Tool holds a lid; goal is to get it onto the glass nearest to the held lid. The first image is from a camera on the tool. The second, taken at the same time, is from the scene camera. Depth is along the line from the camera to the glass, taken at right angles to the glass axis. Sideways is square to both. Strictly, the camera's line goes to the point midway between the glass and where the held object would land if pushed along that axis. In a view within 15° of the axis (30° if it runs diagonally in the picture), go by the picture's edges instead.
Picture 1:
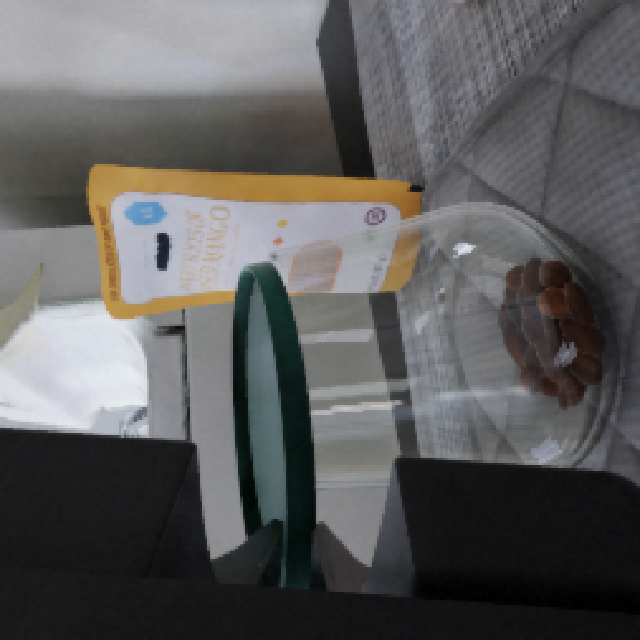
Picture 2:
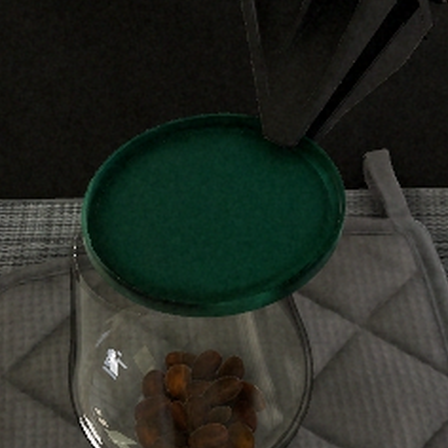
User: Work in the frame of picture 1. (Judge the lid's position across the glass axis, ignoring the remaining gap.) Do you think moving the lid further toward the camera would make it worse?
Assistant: Yes

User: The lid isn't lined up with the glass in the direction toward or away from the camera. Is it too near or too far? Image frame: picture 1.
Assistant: Too near

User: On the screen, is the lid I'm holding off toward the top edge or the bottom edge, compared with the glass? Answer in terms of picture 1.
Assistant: bottom

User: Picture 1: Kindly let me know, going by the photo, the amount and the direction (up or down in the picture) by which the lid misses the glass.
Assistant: Down, 14.7 mm

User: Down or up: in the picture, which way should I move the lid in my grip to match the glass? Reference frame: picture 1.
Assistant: up
